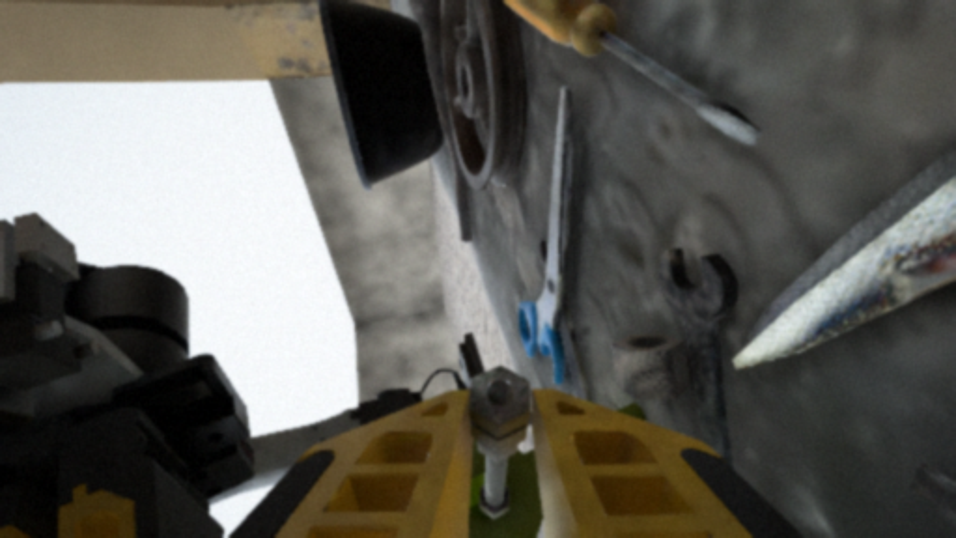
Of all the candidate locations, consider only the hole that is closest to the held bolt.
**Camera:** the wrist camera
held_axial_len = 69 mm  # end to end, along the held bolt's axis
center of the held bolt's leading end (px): (494, 500)
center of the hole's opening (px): (485, 495)
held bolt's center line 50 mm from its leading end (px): (497, 429)
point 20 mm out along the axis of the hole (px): (485, 474)
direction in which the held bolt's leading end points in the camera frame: [0.01, 0.74, 0.68]
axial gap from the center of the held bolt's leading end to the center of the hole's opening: 6.1 mm
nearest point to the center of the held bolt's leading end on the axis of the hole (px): (485, 489)
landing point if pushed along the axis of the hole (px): (494, 506)

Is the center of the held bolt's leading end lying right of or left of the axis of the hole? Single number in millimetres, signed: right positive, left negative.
3.1

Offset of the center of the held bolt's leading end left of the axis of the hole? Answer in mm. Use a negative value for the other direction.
-3.1

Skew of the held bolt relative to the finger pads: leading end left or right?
left

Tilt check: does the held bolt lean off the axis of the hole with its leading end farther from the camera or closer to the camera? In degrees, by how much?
closer, 1°

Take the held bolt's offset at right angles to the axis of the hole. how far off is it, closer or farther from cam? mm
closer, 3.2 mm
